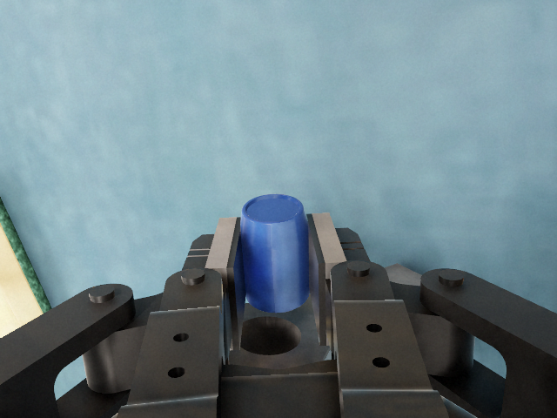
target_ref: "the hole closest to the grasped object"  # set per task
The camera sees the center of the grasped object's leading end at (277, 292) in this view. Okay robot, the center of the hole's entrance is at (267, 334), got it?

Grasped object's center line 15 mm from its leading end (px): (275, 250)
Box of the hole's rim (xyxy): [234, 316, 301, 355]
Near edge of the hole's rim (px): (267, 355)
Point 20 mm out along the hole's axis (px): (269, 273)
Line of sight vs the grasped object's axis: 52 degrees
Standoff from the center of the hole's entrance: 11 mm
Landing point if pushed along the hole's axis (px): (276, 323)
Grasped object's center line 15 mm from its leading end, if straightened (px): (279, 246)
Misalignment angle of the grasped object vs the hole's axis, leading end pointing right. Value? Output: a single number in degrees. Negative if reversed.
+4
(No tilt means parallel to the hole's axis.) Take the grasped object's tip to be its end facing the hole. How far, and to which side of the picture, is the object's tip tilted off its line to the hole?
4° to the right
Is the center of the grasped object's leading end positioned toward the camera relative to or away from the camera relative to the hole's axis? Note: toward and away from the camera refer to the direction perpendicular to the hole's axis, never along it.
Away
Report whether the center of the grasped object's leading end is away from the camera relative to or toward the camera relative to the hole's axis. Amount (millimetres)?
Away, 6 mm
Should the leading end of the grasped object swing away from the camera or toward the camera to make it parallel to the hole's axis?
Toward
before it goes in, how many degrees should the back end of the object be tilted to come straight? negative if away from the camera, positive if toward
-8°
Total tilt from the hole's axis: 9 degrees
